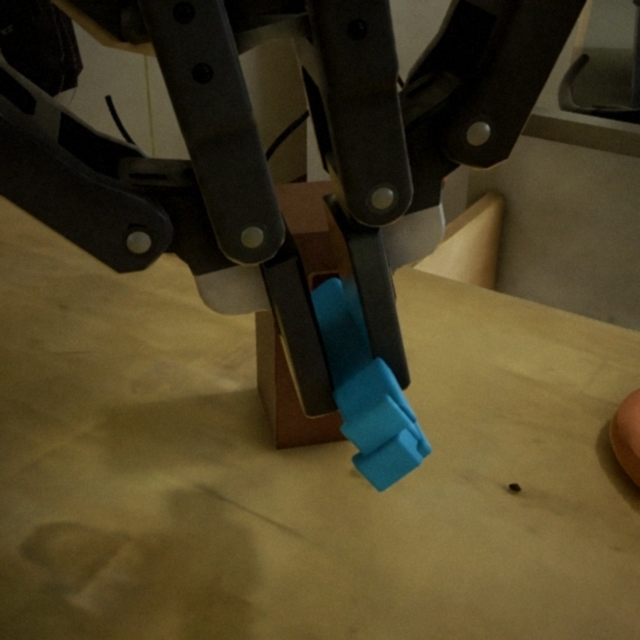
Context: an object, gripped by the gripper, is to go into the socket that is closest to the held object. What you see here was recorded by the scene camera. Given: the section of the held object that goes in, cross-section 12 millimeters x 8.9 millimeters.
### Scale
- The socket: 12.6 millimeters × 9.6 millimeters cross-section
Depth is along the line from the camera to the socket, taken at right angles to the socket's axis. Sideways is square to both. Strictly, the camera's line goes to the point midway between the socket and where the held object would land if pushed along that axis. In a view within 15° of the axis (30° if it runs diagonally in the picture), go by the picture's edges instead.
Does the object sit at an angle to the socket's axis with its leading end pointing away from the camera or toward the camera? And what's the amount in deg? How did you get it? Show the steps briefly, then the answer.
If it were straight, the object would be seen about 32° from end-on
It's seen about 31° from end-on
Its tail end leans 32 - 31 = 1° toward the camera, so its leading end points away from the camera
Answer: away, 1°

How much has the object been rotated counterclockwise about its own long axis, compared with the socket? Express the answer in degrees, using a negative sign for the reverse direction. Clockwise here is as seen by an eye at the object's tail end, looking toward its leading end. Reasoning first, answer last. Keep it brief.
Across its leading end, its midline runs from x=305, y=315 to x=344, y=286
Matched to the socket, that would run from x=300, y=303 to x=348, y=298
So it's rolled about 36° counterclockwise
Answer: 36

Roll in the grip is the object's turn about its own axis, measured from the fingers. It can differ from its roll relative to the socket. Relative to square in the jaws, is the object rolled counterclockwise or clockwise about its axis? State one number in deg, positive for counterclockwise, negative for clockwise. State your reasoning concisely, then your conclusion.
Across its leading end, its midline runs from x=305, y=315 to x=344, y=286
Square in the fingers, that would run from x=301, y=308 to x=348, y=293
So it's rolled about 23° counterclockwise
Answer: 23

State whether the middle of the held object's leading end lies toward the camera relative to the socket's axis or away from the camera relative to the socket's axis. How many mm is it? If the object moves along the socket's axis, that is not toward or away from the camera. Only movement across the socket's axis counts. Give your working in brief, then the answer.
Leading end at x=324, y=301, socket at x=338, y=290
Gap along the axis ≈ 7.3 mm
Pushed straight in, it lands at x=317, y=286
Its miss has a component of 12.8 px toward the camera
Scale that way ≈ 3.6 px/mm
Offset = 12.8 / 3.6 = 3.6 mm
Answer: toward, 3.6 mm
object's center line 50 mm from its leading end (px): x=386, y=428
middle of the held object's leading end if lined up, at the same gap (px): x=345, y=304
